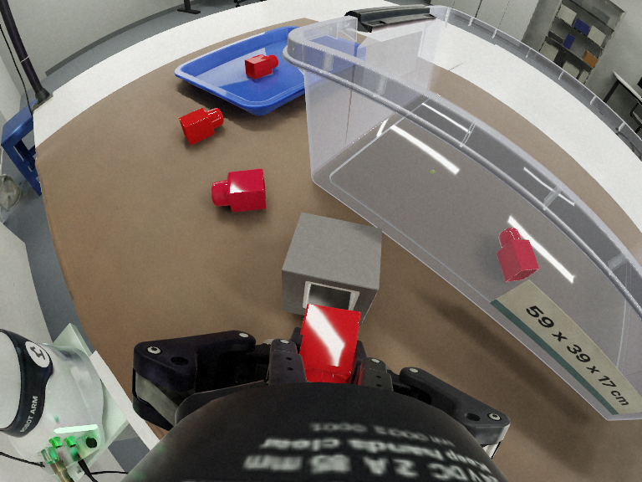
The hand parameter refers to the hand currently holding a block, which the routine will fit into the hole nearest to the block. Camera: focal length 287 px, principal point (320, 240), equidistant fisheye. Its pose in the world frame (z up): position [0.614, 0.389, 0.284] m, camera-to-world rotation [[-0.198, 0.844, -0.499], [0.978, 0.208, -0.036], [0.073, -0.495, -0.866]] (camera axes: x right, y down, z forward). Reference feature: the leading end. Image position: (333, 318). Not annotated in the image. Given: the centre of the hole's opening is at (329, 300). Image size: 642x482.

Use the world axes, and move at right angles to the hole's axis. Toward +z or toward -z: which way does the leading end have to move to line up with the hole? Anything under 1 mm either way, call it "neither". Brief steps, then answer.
Move to the right ≈ -4.6 mm, along [-0.01, 1.00, 0.05]
Move away from the viewer ≈ 15.9 mm, along [0.22, 0.05, -0.97]
z: -4.6 × 0.05 + 15.9 × -0.97 = -15.7 mm
So: -z

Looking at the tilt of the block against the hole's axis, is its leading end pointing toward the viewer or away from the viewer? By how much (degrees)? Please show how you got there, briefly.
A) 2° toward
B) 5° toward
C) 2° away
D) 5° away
Leading end at (333, 318)
30 mm back along its center line: (324, 363)
If it were straight, that would be at (324, 362)
The difference has a component of 1.5 px away from the viewer
At about 0.55 px/mm, that's 1.5 / 0.55 = 2.7 mm
Its rear end leans asin(2.7 / 30) = 5° that way, so its leading end points toward the viewer
So: B

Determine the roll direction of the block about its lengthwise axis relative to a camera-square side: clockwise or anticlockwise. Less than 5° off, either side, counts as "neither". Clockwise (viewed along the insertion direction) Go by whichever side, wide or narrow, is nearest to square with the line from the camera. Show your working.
Across its leading end, its midline runs from (308, 313) to (358, 321)
Square to the camera, that would run from (308, 313) to (358, 322)
So it's rolled about 2° anticlockwise
So: neither

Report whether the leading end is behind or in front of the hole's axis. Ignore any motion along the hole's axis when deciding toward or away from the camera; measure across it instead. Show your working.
Leading end at (333, 318), hole at (329, 300)
Gap along the axis ≈ 21.9 mm
Pushed straight in, it lands at (338, 289)
Its miss has a component of 12.3 px toward the viewer
Scale that way ≈ 0.77 px/mm
Offset = 12.3 / 0.77 = 16.0 mm
So: In front

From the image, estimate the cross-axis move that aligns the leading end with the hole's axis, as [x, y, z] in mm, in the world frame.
[3.6, -3.7, -15.8]

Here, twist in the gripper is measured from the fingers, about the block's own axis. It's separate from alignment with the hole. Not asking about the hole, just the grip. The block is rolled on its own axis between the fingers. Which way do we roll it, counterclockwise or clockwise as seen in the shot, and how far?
Clockwise, 7°

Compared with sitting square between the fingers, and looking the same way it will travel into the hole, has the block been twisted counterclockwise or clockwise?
counterclockwise

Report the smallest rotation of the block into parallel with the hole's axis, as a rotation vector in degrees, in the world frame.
[0, -5, 0]

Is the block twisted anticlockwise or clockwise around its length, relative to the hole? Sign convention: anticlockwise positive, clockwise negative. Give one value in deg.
6

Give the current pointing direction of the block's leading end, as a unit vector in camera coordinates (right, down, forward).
[0.19, -0.77, 0.61]

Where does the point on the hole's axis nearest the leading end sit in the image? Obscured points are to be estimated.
(324, 327)
